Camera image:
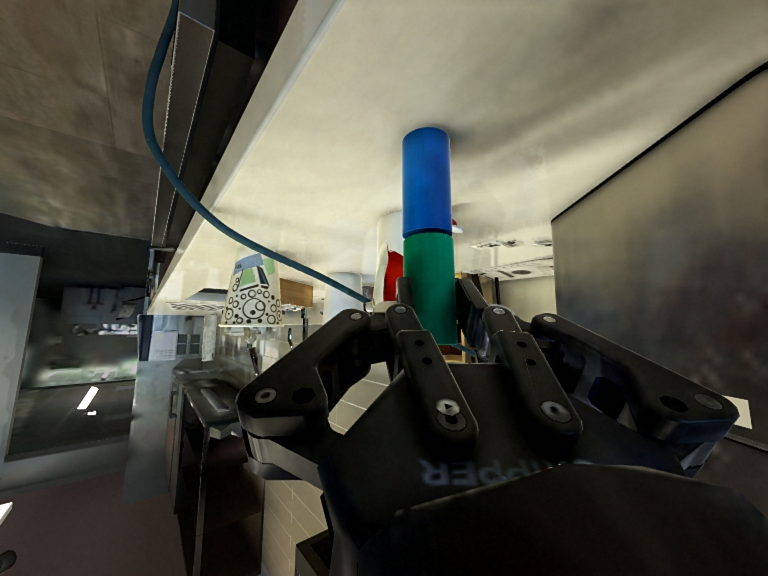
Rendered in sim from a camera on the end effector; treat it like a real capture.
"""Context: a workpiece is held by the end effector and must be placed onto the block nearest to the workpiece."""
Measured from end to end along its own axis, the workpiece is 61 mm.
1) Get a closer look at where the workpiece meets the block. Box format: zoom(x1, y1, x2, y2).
zoom(350, 180, 520, 350)
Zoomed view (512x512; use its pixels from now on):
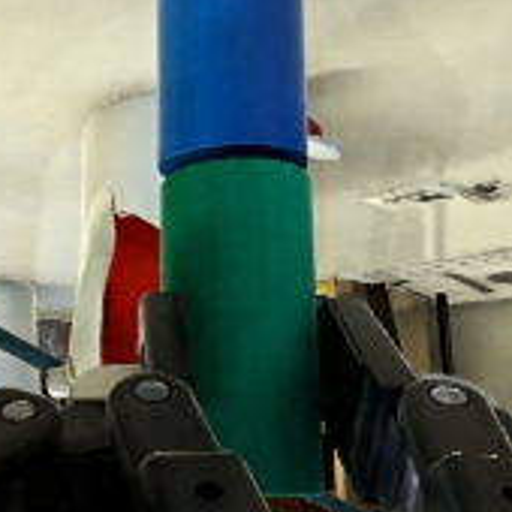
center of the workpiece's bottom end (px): (234, 183)
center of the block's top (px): (232, 169)
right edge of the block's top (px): (309, 166)
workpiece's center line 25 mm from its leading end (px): (237, 307)
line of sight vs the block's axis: 73°
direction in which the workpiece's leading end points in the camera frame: [0.00, -0.98, 0.18]
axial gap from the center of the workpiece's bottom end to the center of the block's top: 2.8 mm
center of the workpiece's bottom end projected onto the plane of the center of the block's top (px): (234, 170)
